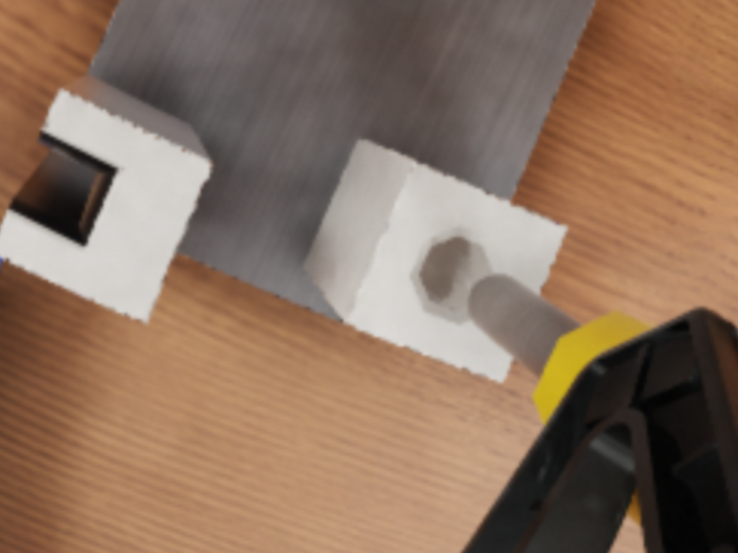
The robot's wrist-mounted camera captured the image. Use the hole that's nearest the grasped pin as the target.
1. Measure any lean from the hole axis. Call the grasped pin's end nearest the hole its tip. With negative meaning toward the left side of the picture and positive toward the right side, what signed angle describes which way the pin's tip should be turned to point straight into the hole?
+4°

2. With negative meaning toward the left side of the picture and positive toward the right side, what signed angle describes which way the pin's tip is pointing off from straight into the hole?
-4°

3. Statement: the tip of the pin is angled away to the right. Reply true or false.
false

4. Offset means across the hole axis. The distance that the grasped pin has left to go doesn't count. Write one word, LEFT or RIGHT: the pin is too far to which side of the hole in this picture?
RIGHT

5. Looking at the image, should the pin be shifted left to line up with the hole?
Yes

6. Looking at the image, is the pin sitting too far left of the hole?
No

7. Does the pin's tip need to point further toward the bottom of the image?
Yes

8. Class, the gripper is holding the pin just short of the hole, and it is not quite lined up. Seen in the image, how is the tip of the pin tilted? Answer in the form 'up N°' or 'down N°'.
up 5°

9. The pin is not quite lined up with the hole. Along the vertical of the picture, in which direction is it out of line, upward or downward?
Downward
